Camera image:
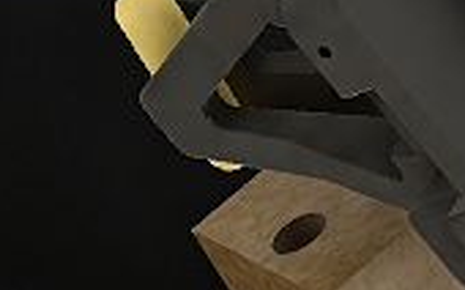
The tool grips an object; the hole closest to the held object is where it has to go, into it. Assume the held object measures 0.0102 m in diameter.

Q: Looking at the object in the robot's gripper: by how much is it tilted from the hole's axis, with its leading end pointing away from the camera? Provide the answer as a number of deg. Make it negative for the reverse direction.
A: -1

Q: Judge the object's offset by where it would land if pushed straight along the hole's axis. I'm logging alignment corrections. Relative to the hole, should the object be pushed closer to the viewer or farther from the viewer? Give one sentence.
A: It should be pushed closer to the viewer.

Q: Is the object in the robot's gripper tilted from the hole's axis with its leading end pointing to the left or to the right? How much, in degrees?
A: 0°

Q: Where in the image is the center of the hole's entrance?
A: x=298, y=233

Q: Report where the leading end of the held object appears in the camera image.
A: x=241, y=160

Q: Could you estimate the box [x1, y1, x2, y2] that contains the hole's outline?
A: [271, 212, 326, 254]

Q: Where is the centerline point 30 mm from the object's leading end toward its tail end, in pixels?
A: x=158, y=31

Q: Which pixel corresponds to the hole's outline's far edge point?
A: x=290, y=220

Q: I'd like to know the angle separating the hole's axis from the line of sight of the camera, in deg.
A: 62°

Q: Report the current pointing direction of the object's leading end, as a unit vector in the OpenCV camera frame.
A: [0.48, 0.73, 0.49]

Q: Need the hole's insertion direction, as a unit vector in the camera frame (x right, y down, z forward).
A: [0.48, 0.73, 0.50]

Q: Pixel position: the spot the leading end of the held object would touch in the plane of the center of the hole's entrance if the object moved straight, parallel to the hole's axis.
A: x=280, y=221

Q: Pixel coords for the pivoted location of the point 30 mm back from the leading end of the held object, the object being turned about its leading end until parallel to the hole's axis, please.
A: x=158, y=32

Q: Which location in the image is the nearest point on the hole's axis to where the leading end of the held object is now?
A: x=259, y=172
